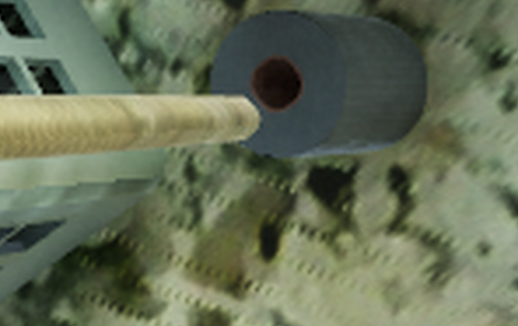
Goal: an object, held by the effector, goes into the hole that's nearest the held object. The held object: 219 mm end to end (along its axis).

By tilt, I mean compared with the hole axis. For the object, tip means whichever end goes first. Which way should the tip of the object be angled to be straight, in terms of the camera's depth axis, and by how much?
Toward the camera, 12.6°
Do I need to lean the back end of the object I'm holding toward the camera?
No.
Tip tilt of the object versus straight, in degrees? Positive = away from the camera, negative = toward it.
+12.6°
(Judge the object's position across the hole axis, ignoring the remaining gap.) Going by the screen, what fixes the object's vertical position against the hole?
Bring it higher
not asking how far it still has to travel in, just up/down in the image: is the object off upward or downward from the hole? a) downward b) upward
a
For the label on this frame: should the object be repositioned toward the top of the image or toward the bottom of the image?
Top
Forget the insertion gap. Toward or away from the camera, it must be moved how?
Away from the camera
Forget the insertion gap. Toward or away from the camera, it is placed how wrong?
Too much toward the camera
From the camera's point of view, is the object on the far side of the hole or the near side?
The near side
